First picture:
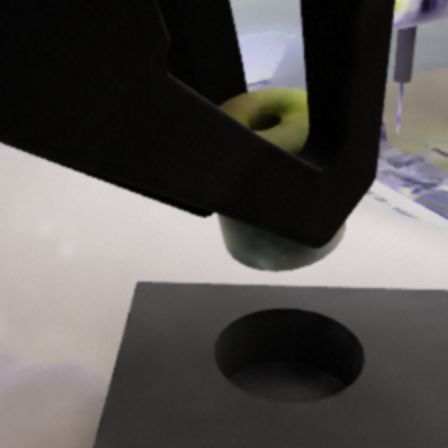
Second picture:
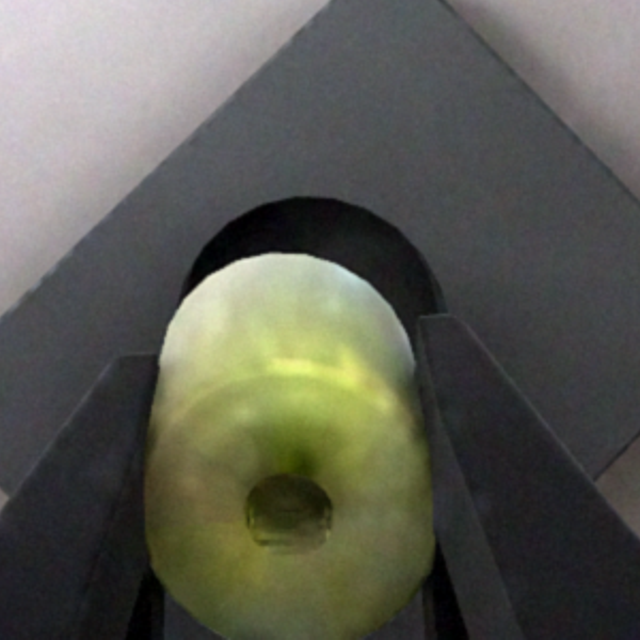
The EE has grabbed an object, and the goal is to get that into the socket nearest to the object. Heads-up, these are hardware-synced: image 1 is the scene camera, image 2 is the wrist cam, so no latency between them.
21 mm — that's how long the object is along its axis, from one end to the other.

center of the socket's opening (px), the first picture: (287,351)
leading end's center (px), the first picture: (283,230)
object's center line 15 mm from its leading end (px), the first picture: (270,152)
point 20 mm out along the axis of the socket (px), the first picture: (292,252)
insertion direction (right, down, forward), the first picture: [0.09, 0.86, 0.51]
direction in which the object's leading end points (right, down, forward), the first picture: [0.27, 0.76, 0.59]
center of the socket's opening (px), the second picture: (313,340)
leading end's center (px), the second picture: (288,378)
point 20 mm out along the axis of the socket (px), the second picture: (318,376)
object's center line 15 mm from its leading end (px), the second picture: (288,466)
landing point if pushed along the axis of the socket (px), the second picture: (288,336)
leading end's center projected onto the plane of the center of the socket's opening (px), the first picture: (279,344)
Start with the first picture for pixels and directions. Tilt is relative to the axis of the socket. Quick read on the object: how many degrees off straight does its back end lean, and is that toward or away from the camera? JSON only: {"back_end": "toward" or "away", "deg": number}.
{"back_end": "toward", "deg": 9}
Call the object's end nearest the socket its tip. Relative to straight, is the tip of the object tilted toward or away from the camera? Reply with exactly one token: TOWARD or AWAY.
AWAY
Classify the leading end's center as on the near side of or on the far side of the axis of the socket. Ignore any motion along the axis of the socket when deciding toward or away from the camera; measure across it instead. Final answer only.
far side
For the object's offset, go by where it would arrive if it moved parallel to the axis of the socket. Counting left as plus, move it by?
-1.5 mm
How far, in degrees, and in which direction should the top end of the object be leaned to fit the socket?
9° to the right
